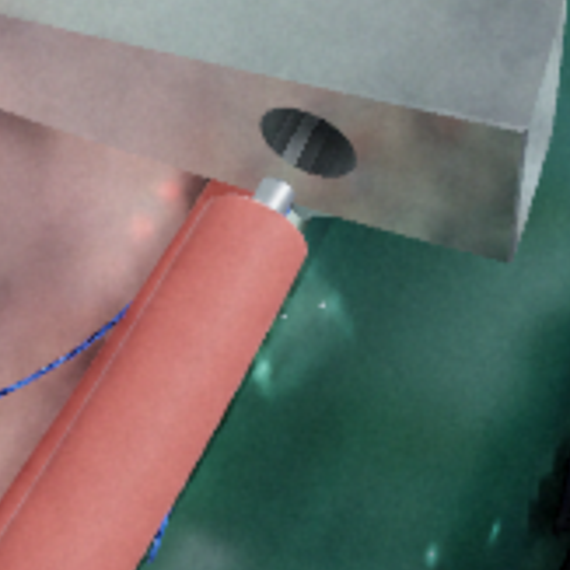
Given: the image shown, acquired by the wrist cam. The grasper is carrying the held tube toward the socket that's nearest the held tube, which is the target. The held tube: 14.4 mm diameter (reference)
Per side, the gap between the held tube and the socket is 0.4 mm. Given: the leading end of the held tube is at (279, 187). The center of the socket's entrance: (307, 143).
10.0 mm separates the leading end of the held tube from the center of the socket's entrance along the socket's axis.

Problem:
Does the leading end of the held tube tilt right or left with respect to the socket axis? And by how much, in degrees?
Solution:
1 degree left
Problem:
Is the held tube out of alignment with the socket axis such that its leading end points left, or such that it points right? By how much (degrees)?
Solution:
1 degree left
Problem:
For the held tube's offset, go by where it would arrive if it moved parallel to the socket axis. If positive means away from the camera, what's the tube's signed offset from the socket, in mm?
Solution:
-3.2 mm
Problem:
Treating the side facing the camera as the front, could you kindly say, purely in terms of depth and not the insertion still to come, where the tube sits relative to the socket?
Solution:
In front of it
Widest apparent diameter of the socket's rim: 105 px
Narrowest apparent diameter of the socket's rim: 56 px
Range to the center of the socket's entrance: 11.1 cm
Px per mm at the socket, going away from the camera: 3.7
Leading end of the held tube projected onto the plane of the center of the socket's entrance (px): (310, 131)
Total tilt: 1 degree
